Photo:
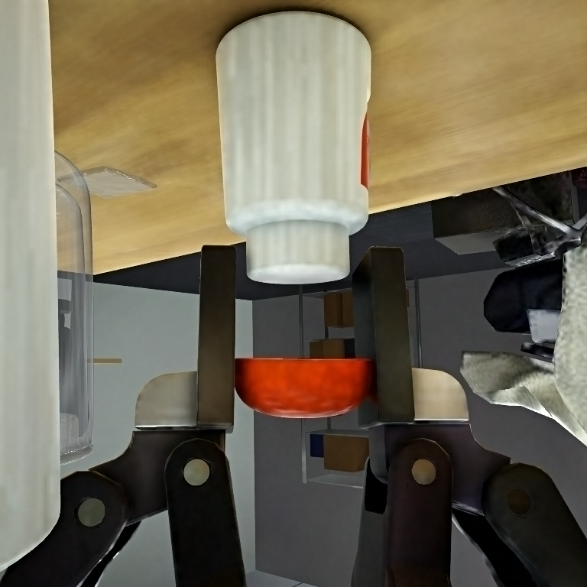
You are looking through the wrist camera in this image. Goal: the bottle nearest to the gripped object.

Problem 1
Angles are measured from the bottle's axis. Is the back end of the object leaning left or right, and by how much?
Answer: Left, 2°
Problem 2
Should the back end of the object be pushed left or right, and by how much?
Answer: Right, 2°
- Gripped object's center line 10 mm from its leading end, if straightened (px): x=303, y=406
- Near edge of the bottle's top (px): x=298, y=267
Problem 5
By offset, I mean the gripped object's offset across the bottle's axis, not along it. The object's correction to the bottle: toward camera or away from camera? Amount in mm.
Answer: Toward camera, 3 mm.
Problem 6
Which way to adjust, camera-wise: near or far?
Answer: Near.
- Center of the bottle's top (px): x=298, y=277
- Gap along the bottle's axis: 17 mm
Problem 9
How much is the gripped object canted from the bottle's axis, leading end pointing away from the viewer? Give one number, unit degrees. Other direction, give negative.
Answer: -2
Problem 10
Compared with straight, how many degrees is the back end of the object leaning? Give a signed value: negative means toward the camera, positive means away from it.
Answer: +2°
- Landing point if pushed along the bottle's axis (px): x=300, y=279
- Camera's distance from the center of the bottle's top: 12.5 cm
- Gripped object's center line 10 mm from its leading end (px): x=302, y=405
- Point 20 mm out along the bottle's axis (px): x=300, y=371
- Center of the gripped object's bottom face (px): x=302, y=358
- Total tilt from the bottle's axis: 2 degrees
